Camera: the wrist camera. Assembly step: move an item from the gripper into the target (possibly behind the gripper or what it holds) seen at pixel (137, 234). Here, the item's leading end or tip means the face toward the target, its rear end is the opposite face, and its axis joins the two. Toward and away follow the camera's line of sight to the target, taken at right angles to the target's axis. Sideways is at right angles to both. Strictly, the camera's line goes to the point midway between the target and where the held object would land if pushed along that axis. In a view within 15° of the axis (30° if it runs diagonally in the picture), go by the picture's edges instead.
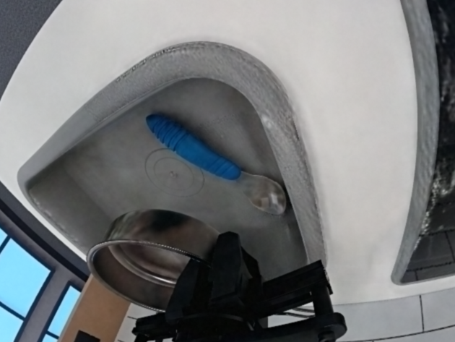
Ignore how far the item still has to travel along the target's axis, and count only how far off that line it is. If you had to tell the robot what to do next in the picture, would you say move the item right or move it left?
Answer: I'd say move it left.

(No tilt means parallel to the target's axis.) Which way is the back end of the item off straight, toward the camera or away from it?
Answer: Toward the camera, by 6.3°.

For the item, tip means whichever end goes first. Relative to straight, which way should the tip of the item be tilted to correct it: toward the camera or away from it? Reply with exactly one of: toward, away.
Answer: toward

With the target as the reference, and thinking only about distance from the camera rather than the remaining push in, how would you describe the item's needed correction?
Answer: Further from the camera

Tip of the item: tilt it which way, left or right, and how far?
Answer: 5.2° to the right

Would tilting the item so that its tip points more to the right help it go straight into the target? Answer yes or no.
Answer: yes
